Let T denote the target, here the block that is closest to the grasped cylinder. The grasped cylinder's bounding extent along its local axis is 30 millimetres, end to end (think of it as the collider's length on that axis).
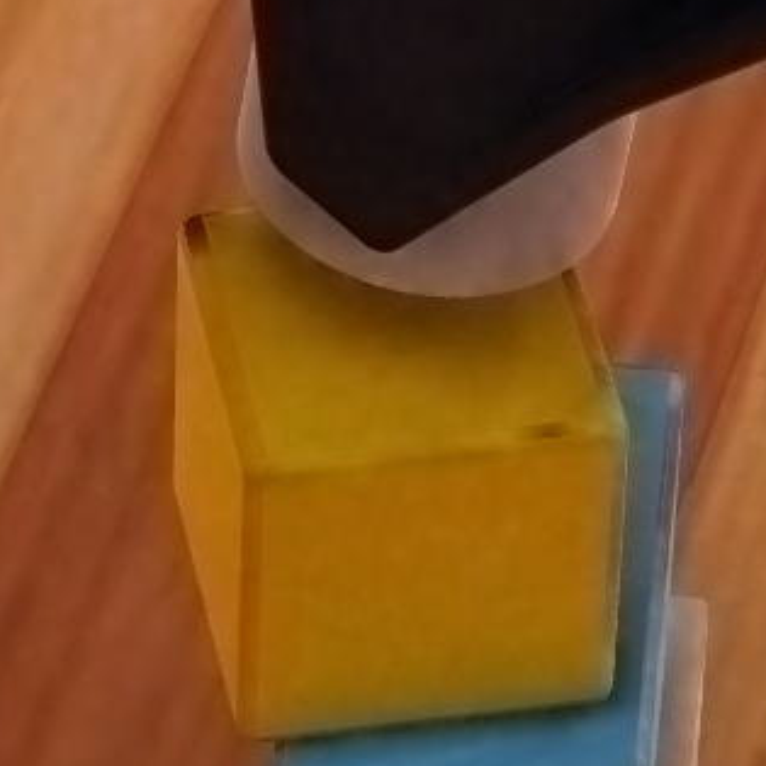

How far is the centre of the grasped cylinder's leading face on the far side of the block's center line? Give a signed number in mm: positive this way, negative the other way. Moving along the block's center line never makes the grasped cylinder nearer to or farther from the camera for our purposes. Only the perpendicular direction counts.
5.7
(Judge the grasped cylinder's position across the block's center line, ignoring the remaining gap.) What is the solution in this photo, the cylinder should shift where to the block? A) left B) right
A
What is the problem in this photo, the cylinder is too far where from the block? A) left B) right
B
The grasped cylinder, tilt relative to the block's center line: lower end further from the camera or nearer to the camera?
Further
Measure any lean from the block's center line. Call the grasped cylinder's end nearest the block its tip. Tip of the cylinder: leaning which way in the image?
Left
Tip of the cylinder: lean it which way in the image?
Right
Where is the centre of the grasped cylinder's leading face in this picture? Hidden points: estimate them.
(426, 170)
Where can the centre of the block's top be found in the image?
(401, 315)
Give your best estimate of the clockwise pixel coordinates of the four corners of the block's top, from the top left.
(175, 207), (549, 168), (633, 426), (247, 470)
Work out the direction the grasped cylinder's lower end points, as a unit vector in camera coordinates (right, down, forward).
[-0.17, 0.73, 0.67]
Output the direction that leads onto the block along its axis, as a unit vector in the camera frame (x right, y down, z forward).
[-0.05, 0.75, 0.65]
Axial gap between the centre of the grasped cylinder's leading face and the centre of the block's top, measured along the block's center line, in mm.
9.7 mm
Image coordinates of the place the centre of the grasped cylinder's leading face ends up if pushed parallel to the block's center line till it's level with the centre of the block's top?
(422, 266)
